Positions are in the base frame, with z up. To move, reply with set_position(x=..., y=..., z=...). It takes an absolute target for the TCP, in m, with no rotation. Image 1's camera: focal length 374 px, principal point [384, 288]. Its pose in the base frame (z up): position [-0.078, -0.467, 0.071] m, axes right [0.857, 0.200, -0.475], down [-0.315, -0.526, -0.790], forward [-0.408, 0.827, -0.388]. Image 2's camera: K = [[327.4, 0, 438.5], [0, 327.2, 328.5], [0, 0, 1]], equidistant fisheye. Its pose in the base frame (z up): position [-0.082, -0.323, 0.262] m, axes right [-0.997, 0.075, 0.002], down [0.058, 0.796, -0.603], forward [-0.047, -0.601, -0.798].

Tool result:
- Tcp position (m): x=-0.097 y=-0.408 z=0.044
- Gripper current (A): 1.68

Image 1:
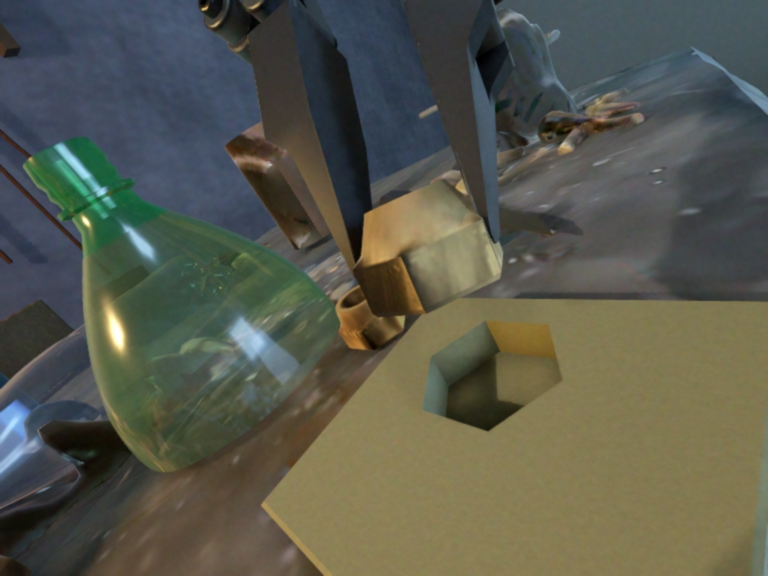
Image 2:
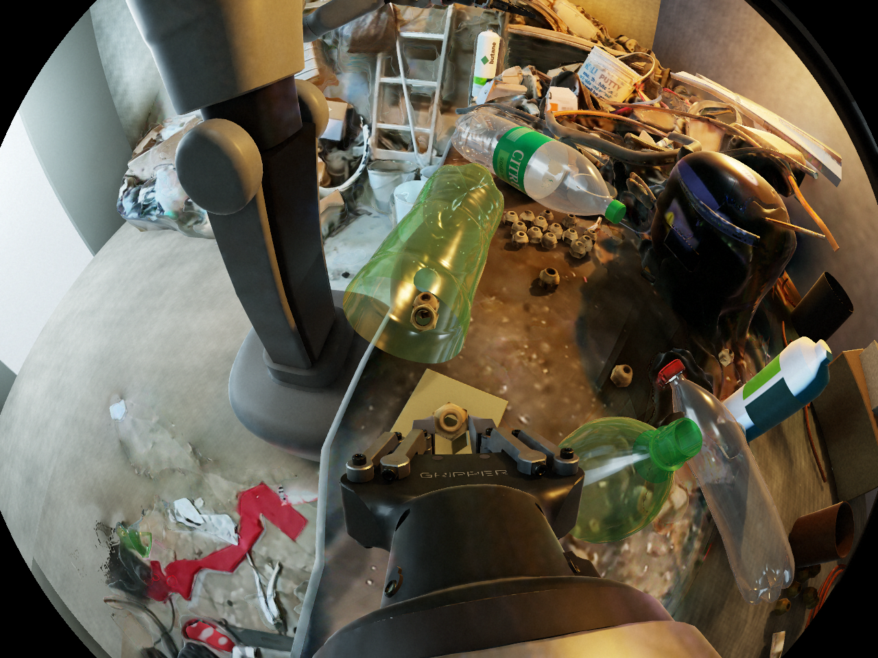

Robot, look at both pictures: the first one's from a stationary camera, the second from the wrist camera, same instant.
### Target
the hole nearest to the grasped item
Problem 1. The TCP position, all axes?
x=-0.097 y=-0.408 z=0.044
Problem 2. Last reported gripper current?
1.68 A
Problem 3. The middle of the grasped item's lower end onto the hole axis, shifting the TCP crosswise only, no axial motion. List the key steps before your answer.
Now at x=-0.097 y=-0.408 z=0.044
Move by x=0.000 y=0.002 z=0.000
x: -0.097 + 0.000 = -0.097
y: -0.408 + 0.002 = -0.406
z: 0.044 + 0.000 = 0.044
So: set_position(x=-0.097, y=-0.406, z=0.044)
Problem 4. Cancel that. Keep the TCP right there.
set_position(x=-0.097, y=-0.408, z=0.044)
